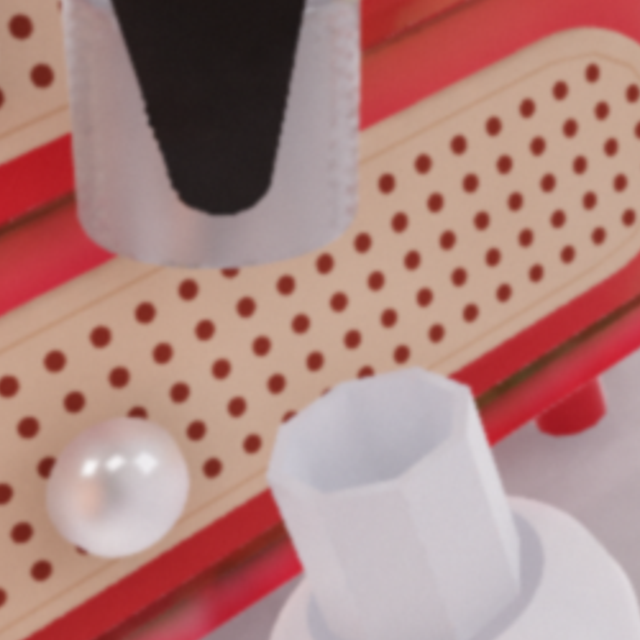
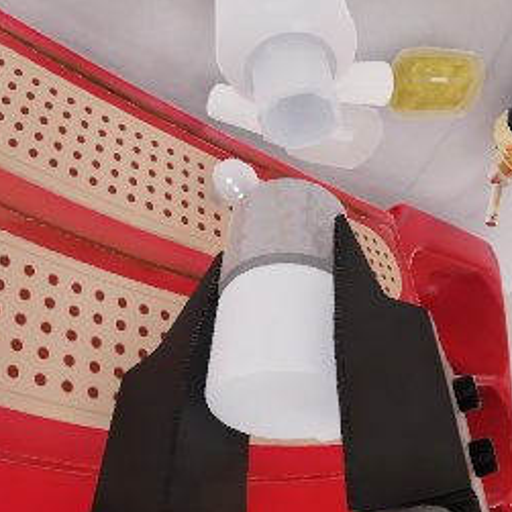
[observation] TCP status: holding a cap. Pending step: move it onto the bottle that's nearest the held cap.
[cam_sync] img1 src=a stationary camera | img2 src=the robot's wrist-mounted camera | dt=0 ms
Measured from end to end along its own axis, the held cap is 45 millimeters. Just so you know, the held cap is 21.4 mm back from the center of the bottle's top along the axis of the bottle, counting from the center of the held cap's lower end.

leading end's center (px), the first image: [220, 215]
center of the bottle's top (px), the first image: [369, 431]
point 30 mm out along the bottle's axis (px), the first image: [262, 142]
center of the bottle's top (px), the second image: [300, 120]
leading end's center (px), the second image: [288, 223]
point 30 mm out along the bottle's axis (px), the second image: [321, 230]
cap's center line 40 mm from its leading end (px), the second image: [285, 385]
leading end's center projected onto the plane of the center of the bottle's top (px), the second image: [278, 149]
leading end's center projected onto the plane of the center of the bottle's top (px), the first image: [295, 405]

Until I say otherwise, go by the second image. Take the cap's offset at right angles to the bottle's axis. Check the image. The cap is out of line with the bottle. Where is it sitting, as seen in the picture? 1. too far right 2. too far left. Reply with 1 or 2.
2

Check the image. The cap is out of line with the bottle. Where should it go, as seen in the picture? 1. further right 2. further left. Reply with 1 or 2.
1

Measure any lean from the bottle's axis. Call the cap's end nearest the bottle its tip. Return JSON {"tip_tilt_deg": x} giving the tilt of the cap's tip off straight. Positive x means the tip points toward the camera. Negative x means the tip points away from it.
{"tip_tilt_deg": -17}

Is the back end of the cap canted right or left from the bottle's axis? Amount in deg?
left, 6 deg

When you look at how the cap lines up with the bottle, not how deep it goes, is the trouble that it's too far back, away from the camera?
Yes

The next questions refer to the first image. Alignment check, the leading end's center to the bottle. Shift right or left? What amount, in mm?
right, 5.6 mm
